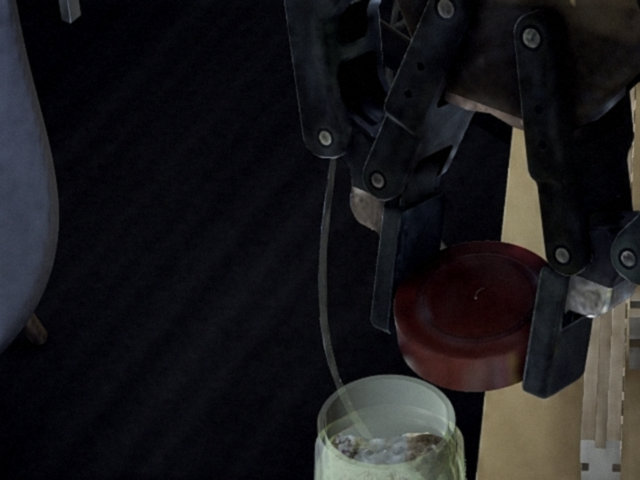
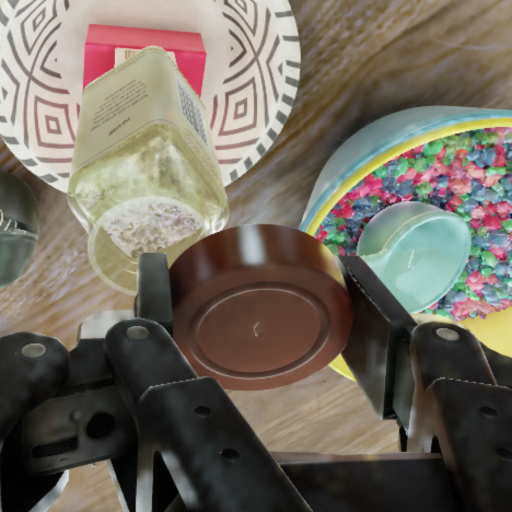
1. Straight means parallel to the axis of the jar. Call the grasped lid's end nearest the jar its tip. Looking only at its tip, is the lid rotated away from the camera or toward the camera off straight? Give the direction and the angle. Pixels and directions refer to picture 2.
Toward the camera, 5°
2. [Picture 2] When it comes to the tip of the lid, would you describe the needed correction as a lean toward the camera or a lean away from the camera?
Away
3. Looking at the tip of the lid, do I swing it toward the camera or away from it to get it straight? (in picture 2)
Away
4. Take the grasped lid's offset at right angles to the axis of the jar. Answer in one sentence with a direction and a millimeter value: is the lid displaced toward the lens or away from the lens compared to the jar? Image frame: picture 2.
It is displaced 9.9 mm toward the lens.
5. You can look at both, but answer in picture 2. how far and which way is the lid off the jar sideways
25.3 mm right
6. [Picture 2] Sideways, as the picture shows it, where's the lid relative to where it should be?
Too far right
